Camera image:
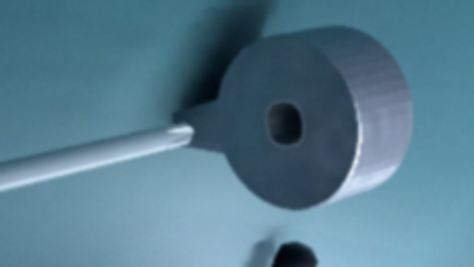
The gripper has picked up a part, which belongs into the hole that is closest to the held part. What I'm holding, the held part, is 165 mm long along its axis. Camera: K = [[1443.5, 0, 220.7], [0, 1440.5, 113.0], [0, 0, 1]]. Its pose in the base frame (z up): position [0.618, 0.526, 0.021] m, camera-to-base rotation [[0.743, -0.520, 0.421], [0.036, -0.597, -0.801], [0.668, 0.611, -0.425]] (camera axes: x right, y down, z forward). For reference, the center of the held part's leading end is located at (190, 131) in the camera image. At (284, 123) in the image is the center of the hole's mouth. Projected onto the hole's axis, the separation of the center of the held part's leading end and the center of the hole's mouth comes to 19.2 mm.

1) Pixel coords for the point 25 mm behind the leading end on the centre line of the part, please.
(116, 149)
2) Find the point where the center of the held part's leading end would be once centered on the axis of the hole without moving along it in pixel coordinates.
(220, 140)
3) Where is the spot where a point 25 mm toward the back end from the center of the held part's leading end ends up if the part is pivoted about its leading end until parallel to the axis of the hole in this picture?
(94, 155)
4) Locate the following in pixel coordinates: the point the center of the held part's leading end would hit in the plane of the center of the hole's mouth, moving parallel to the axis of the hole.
(255, 115)
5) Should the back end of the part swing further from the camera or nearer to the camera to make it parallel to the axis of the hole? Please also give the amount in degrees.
11° further
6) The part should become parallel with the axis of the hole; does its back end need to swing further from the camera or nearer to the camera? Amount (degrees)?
11° further
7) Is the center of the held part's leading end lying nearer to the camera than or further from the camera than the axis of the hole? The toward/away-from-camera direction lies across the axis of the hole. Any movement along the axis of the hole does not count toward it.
Further
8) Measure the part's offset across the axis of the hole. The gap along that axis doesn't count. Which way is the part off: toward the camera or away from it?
Away from the camera, 6.3 mm.
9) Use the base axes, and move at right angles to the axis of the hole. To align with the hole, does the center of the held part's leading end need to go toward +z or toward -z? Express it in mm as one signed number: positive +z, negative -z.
6.3
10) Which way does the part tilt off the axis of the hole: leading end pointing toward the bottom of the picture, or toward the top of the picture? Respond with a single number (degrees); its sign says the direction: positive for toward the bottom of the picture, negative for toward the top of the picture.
0
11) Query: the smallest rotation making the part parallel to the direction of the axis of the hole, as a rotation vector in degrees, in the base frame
[-4, -6, 9]
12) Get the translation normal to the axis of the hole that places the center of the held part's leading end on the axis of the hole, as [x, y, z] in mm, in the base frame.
[1.5, 2.6, 6.3]
